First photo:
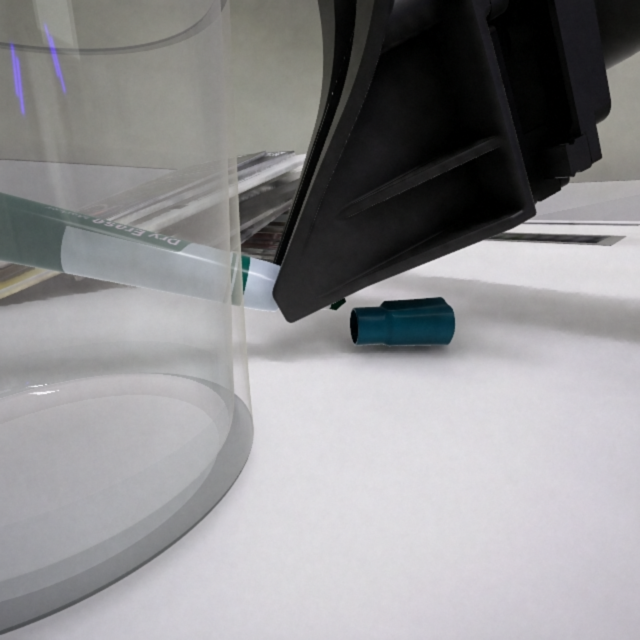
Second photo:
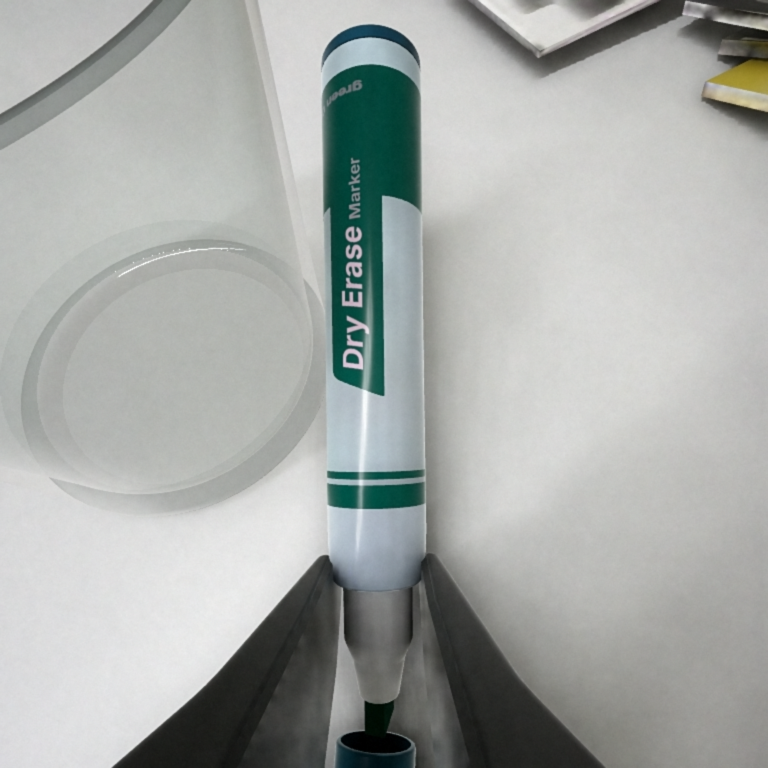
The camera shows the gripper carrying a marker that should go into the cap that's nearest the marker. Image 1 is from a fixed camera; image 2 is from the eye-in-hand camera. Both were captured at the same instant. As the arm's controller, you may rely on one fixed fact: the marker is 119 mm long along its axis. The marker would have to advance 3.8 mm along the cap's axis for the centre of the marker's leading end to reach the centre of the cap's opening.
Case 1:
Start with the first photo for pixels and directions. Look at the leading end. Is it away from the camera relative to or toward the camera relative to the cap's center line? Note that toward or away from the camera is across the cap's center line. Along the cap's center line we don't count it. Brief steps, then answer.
The first photo: leading end at (343, 302), cap at (354, 326)
The second photo: leading end at (378, 730), cap at (375, 741)
Let g be the gap along the axis, d the offset away from the first photo's camera, and s the offset downward in the first photo
s ≈ -9.0 mm
In the first photo it looks 3.2 mm out along the axis: 0.97 g + 0.23 d + 0.01 s = 3.2
In the second photo it looks 0.3 mm across the axis (right is positive): 0.97 d - 0.25 s = 0.3
Solving: g = 3.9 mm, d = -2.0 mm
=> Toward
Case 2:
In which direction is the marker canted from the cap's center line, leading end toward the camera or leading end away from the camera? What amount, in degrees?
Away, 8 degrees
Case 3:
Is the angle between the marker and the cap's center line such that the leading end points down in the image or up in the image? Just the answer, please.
Down
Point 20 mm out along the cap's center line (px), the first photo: (299, 329)
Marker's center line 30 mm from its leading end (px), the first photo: (261, 283)
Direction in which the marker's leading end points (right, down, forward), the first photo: [0.94, 0.20, 0.28]
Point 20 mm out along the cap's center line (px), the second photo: (382, 614)
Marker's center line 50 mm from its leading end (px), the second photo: (374, 419)
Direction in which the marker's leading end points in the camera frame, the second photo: [0.02, 0.99, -0.13]
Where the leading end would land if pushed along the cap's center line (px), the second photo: (376, 759)
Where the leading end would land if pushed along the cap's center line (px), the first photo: (354, 302)
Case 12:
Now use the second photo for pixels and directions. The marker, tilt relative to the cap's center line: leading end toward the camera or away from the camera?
Away
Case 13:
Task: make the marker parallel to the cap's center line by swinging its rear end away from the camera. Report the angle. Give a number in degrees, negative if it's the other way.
16
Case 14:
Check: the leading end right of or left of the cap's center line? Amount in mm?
Right, 0.3 mm
